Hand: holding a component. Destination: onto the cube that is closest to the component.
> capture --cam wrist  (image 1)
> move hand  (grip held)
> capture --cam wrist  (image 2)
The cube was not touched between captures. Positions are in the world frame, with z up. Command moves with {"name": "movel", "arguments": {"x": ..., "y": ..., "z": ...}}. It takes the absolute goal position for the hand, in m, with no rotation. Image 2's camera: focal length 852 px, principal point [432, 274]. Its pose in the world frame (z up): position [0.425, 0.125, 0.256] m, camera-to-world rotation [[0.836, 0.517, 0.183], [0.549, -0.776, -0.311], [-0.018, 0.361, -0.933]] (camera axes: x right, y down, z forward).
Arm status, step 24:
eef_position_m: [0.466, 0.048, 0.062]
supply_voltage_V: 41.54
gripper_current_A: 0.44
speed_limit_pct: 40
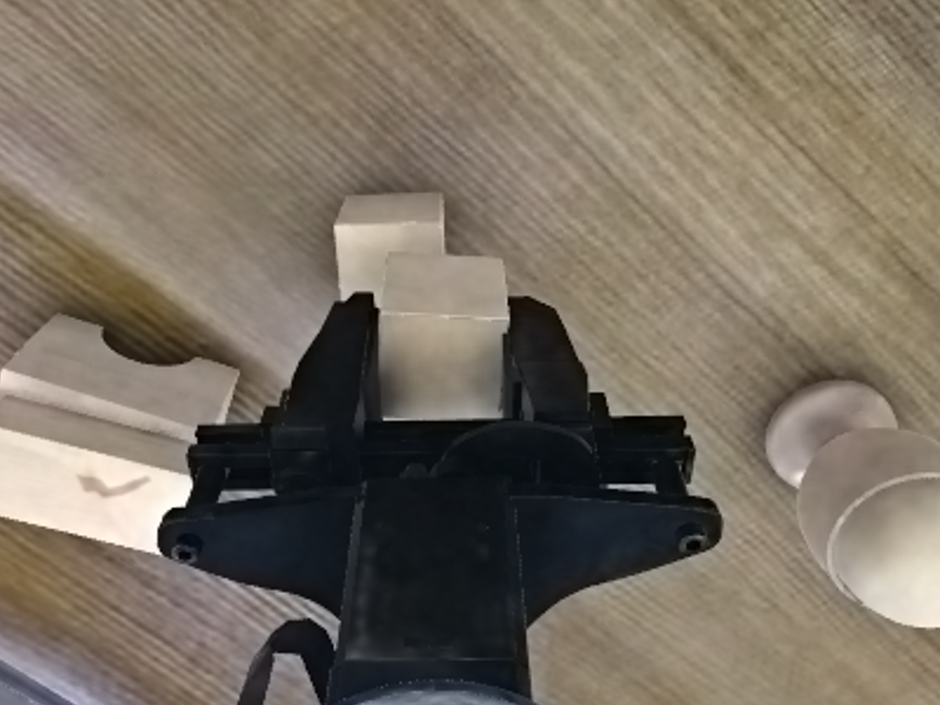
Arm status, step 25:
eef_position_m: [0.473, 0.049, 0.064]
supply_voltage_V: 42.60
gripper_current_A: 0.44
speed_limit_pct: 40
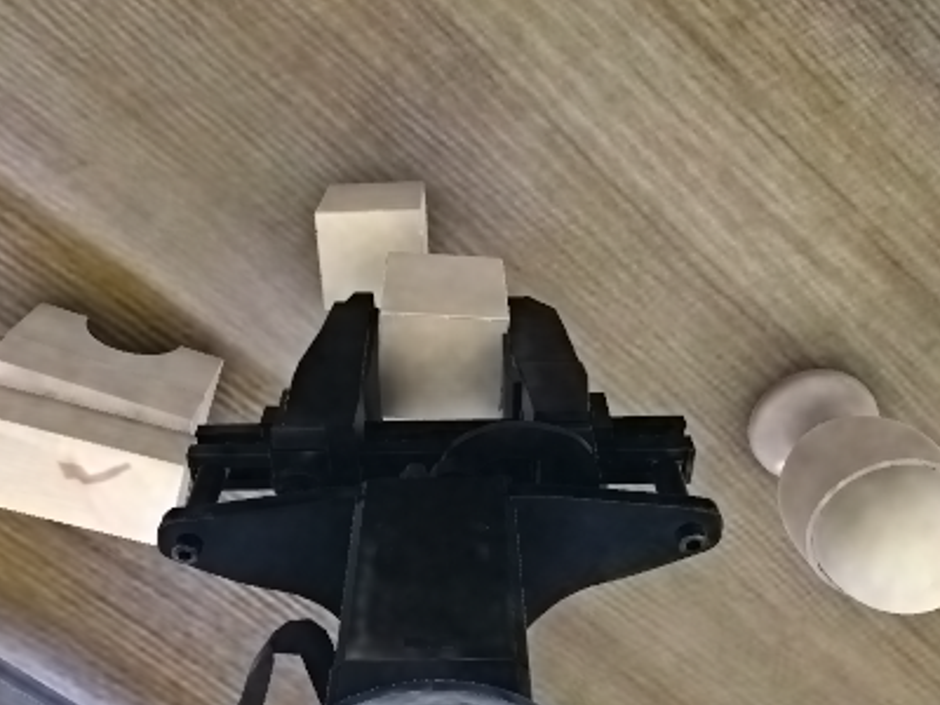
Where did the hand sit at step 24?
[0.466, 0.048, 0.062]
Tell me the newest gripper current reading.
0.44 A
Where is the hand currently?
[0.473, 0.049, 0.064]
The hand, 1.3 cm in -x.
{"name": "movel", "arguments": {"x": 0.460, "y": 0.049, "z": 0.064}}
